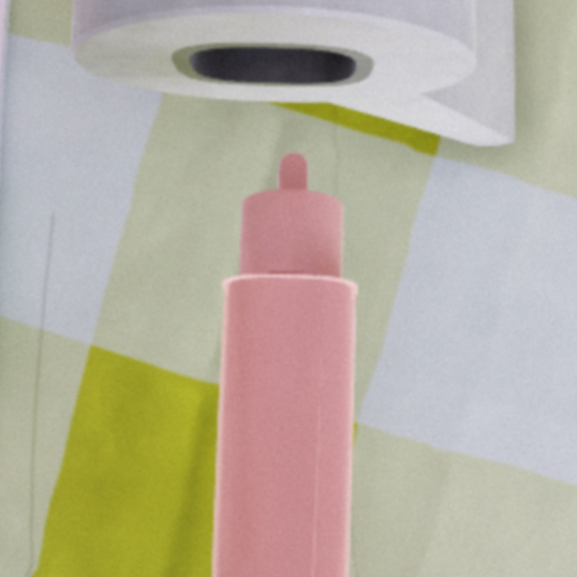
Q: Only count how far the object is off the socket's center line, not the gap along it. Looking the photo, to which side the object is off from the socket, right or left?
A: Right
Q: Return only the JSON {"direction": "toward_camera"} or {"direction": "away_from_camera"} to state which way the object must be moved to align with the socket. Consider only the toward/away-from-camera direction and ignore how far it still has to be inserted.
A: {"direction": "away_from_camera"}
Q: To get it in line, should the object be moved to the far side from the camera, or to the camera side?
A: To the far side from the camera, 4 mm.
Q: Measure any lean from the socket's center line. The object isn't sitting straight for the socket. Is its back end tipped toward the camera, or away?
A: Toward
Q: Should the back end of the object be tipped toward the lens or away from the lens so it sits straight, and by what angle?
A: Away from the lens, 15°
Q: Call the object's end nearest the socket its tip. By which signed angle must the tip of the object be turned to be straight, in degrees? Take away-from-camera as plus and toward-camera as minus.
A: -15°
